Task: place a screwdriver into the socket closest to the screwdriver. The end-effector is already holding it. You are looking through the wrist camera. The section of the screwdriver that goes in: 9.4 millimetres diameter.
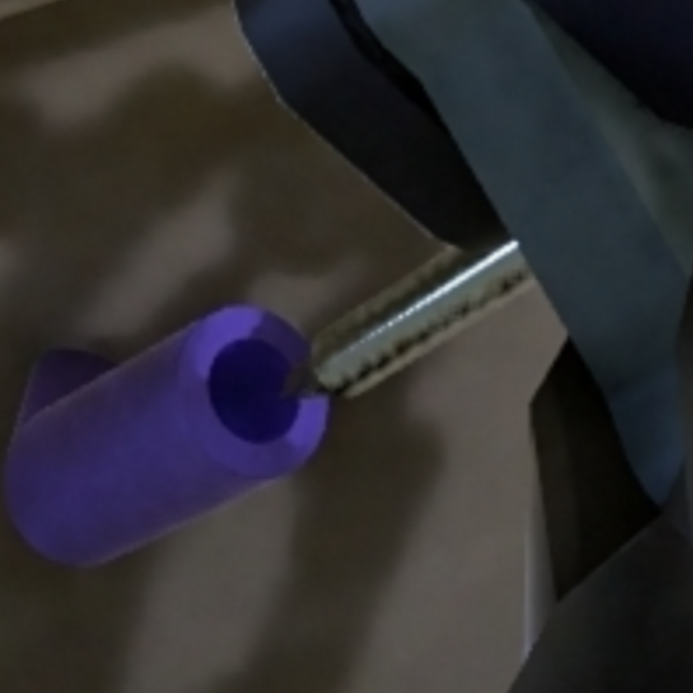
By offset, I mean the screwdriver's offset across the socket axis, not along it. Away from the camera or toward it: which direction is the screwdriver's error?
Toward the camera.

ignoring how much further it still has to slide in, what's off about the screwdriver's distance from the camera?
it's too close

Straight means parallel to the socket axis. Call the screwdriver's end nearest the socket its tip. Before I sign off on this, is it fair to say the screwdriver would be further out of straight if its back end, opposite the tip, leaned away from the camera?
Yes

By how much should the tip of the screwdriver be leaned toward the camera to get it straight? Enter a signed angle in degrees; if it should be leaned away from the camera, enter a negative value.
-6°

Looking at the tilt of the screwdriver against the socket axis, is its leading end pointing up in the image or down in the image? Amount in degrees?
4 deg down
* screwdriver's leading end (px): [283, 398]
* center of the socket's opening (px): [255, 390]
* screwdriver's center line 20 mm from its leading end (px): [382, 335]
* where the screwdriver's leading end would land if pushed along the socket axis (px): [239, 421]
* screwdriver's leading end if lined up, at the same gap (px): [299, 366]
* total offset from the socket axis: 5.3 mm
